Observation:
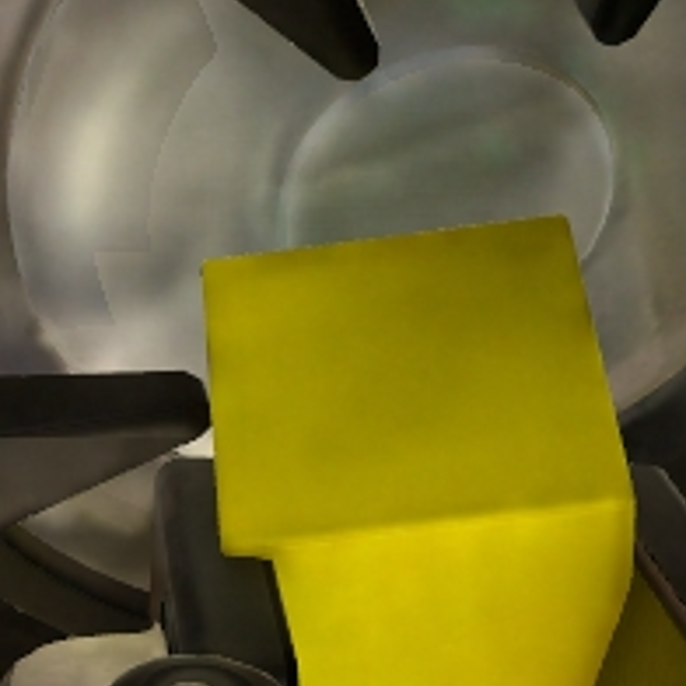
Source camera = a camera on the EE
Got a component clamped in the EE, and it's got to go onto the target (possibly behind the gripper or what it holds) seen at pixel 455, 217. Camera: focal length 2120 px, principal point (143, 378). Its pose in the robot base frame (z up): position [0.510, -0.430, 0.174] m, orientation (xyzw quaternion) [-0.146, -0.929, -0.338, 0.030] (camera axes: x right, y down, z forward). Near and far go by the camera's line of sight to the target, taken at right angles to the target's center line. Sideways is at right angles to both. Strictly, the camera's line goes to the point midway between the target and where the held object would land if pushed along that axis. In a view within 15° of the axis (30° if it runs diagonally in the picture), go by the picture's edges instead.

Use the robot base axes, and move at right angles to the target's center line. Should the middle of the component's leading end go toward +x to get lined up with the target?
No
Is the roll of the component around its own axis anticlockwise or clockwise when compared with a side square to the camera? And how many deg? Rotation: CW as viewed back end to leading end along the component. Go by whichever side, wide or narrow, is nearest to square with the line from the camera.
2° clockwise
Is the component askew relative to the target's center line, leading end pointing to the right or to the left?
Right
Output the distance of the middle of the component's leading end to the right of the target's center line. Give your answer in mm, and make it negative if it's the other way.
-9.6
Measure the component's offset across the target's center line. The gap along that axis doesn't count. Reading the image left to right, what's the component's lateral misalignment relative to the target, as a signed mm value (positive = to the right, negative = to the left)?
-9.6 mm
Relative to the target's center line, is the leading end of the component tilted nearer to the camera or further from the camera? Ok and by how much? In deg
6° nearer
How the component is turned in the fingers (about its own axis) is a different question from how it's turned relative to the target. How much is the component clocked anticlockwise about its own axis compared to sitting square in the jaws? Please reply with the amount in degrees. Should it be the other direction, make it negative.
+12
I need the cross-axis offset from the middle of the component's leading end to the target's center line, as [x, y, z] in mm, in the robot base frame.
[-9.8, 0.5, 0.0]
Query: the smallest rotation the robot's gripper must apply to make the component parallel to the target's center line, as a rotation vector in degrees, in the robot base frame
[8, -9, 0]
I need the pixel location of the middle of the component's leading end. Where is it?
(393, 355)
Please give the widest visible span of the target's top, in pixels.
330
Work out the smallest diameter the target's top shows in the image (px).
254
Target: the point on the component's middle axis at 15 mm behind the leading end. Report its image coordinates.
(414, 494)
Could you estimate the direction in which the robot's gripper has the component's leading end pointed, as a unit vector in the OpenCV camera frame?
[-0.03, -0.75, 0.66]
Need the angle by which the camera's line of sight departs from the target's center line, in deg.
38
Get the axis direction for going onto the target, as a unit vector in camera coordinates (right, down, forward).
[-0.15, -0.62, 0.77]
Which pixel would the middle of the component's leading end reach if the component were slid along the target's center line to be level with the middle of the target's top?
(350, 246)
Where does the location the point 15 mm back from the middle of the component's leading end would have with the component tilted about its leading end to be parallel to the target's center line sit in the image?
(440, 471)
